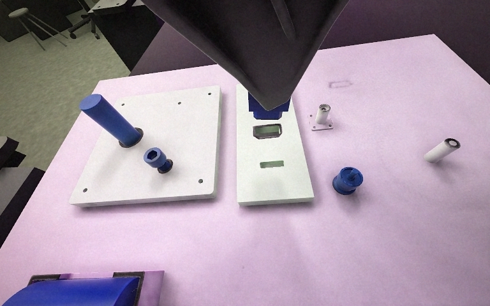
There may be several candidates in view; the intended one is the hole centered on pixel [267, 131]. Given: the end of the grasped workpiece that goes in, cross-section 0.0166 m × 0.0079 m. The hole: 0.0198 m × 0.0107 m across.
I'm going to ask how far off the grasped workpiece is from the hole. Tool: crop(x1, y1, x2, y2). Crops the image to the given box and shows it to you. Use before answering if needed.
crop(200, 80, 300, 180)
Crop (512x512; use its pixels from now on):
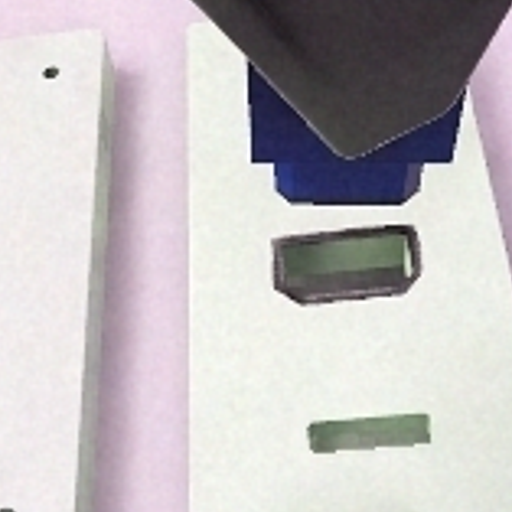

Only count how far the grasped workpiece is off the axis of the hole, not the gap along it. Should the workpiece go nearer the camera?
No

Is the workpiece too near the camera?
Yes

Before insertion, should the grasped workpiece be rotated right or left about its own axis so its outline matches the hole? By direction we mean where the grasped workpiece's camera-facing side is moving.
right

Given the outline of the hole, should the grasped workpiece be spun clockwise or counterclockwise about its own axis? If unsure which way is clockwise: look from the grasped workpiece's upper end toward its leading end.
counterclockwise

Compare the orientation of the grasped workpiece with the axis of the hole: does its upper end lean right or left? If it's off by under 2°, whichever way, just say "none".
right
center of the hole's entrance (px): [346, 264]
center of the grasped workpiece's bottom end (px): [346, 179]
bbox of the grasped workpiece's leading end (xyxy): [274, 154, 419, 205]
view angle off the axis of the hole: 38°
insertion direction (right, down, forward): [0.13, 0.51, 0.85]

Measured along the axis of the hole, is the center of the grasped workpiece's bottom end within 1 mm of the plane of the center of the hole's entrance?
no
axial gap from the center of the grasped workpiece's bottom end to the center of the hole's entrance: 34 mm
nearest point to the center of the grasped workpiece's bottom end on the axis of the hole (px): [339, 97]
